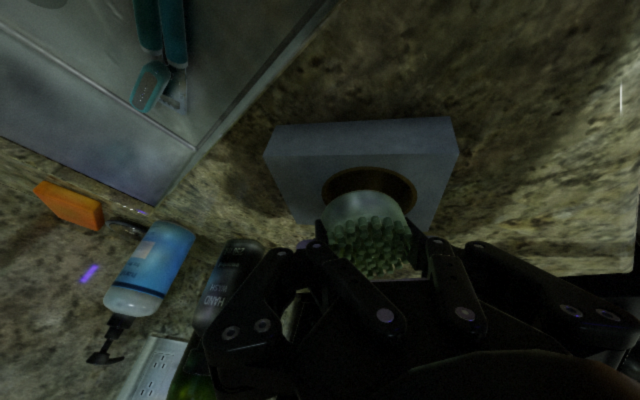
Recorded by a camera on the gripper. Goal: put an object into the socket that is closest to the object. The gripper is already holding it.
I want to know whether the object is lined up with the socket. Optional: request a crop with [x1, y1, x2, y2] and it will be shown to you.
[240, 100, 430, 290]
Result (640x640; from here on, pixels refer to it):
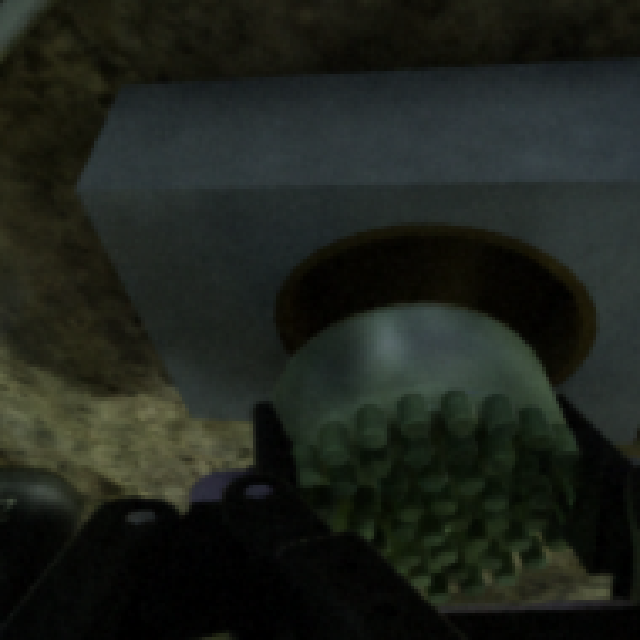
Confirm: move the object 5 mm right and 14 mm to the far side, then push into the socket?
Not yet. That move goes the wrong way. Tilt the object's tail end 12.6° left and 11.3° to the far side, pivoting on its leading end. Shift the object 5 mm right and 14 mm to the near side. Then guide it straight in.
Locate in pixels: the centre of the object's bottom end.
[401, 396]
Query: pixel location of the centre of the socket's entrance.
[428, 334]
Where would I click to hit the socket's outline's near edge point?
[437, 234]
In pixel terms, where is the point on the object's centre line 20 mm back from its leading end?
[417, 466]
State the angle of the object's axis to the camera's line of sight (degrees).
48.1
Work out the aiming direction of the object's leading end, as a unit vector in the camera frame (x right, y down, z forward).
[-0.03, -0.67, 0.74]
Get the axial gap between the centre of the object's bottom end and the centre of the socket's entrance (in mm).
8
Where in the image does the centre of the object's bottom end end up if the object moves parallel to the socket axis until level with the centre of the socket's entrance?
[403, 368]
